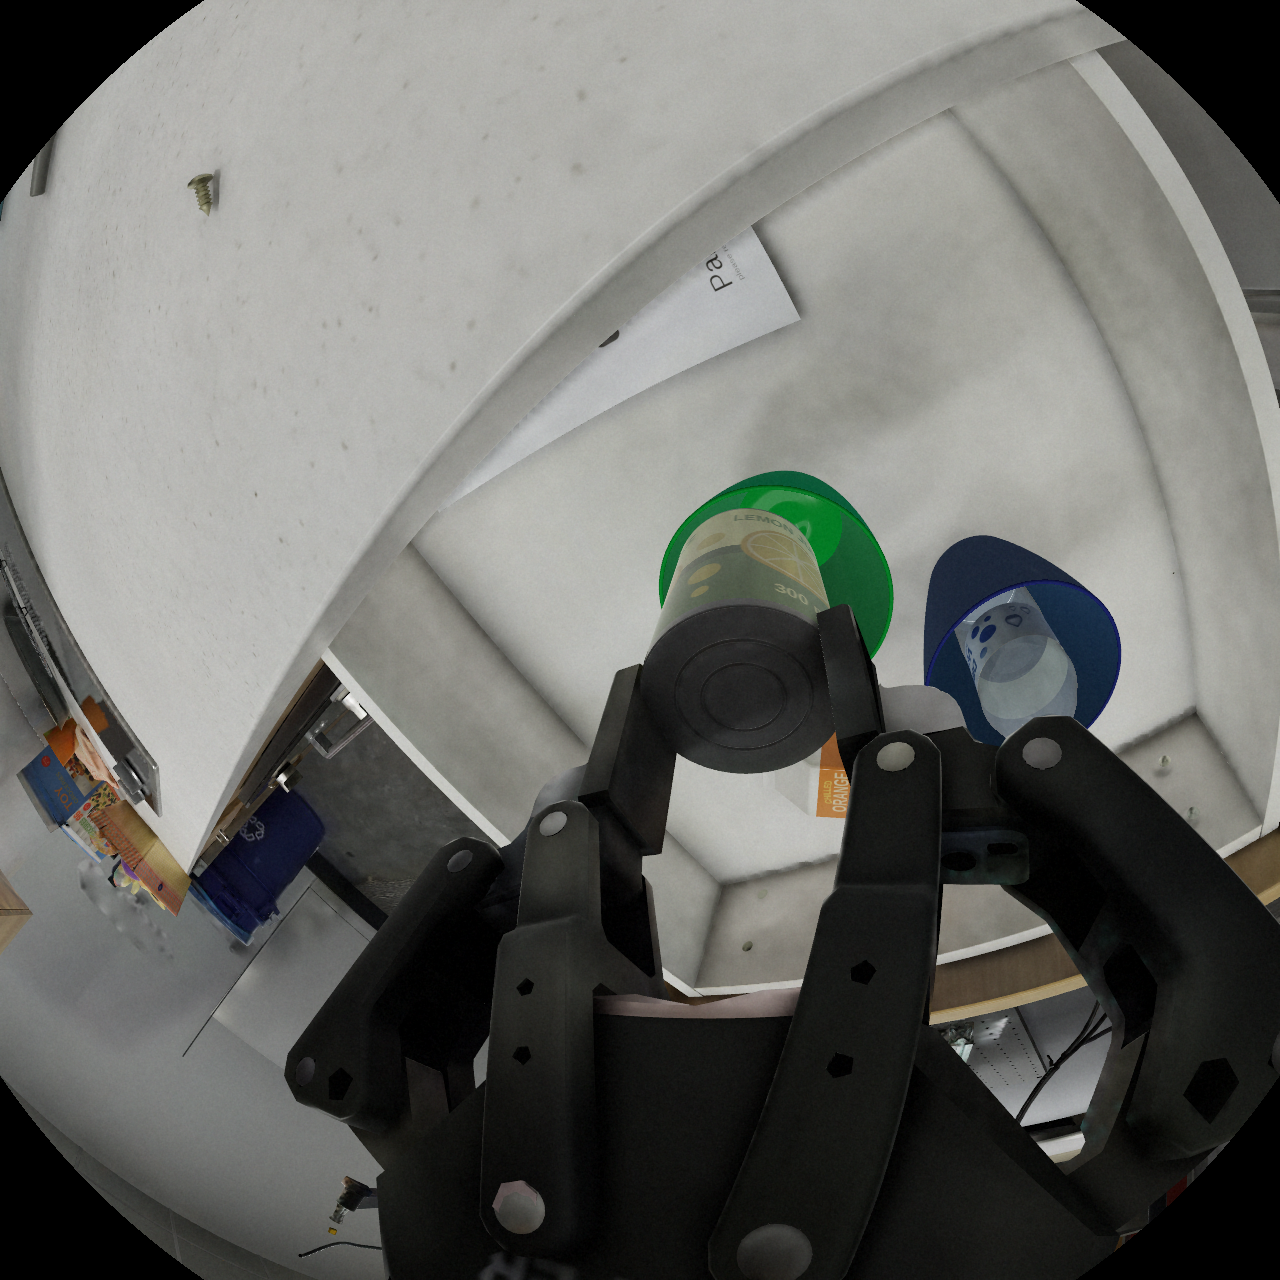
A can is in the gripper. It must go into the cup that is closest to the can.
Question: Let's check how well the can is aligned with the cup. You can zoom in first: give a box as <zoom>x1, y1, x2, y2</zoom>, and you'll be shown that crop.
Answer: <zoom>350, 350, 930, 930</zoom>
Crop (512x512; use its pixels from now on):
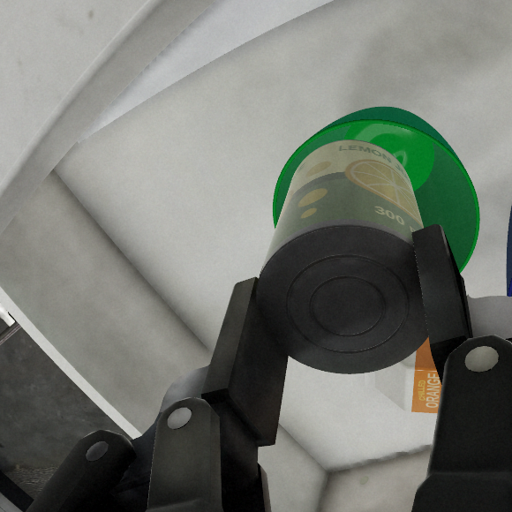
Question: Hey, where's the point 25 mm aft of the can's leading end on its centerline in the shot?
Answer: (350, 232)
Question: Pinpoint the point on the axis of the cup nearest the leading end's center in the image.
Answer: (372, 232)
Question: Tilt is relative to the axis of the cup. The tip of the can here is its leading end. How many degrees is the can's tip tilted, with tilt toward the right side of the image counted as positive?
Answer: -7°
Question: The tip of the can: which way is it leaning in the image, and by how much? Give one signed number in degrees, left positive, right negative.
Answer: 7°
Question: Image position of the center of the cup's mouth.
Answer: (374, 223)
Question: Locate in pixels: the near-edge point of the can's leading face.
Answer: (364, 140)
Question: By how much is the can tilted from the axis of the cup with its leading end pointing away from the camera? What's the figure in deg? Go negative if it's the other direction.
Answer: 1
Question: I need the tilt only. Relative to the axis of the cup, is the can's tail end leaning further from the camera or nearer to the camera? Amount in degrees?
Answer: Nearer, 1°
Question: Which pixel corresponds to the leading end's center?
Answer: (351, 197)
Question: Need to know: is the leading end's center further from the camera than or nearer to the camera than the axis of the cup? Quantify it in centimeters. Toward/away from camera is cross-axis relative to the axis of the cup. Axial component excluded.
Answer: Nearer, 1.10 cm
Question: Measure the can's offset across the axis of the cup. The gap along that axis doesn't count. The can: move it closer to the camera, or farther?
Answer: Farther
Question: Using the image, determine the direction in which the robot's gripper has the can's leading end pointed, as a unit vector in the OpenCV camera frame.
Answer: [0.19, -0.52, 0.84]
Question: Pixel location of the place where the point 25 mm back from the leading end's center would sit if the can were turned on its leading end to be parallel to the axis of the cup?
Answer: (339, 231)
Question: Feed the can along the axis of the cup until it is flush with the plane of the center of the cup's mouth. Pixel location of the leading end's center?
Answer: (353, 189)
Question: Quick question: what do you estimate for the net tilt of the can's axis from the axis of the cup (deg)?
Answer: 7°
